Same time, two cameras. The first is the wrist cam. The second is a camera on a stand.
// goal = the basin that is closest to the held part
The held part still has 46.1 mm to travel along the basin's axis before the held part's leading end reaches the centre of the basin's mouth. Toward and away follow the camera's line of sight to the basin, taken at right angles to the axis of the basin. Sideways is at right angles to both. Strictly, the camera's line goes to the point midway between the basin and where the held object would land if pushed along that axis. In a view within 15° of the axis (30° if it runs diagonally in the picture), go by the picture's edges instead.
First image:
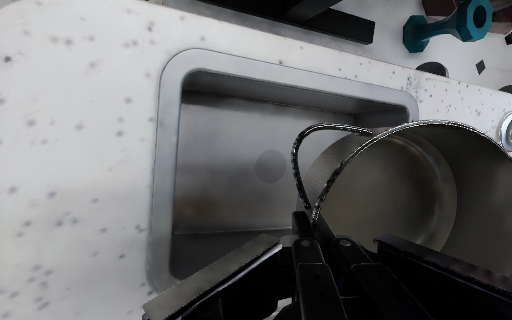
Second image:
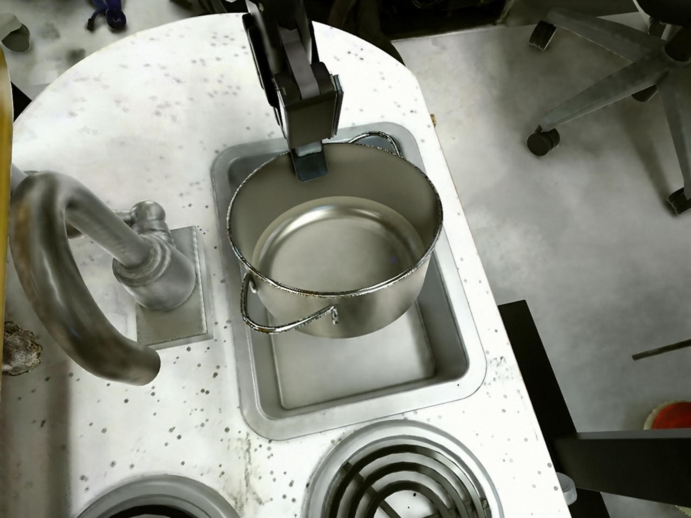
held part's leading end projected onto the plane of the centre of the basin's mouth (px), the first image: (330, 189)

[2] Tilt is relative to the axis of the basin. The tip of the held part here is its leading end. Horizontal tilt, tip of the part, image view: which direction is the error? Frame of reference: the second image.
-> Right

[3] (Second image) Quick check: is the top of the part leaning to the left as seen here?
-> Yes.
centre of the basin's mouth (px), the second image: (337, 259)
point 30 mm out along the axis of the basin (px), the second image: (338, 244)
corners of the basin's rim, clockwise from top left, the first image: (182, 67), (411, 107), (385, 257), (167, 286)
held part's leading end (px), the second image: (339, 270)
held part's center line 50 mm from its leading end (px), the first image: (410, 229)
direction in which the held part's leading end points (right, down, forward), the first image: [-0.10, -0.14, 0.99]
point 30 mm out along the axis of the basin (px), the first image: (328, 192)
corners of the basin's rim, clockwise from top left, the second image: (223, 160), (397, 132), (472, 376), (260, 423)
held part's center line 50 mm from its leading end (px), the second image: (335, 221)
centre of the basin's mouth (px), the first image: (307, 184)
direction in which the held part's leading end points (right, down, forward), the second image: [0.04, 0.63, 0.78]

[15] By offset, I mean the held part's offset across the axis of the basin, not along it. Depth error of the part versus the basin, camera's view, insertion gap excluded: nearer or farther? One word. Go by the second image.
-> nearer

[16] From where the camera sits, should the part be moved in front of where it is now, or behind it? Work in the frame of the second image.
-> behind
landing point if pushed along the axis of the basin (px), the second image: (338, 290)

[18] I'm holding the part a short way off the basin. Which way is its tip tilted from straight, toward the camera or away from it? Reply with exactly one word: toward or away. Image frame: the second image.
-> toward

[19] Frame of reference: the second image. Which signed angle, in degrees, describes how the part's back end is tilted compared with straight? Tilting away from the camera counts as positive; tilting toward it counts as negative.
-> +17°
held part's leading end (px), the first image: (368, 204)

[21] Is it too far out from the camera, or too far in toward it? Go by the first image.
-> Too far out from the camera, 26.5 mm.
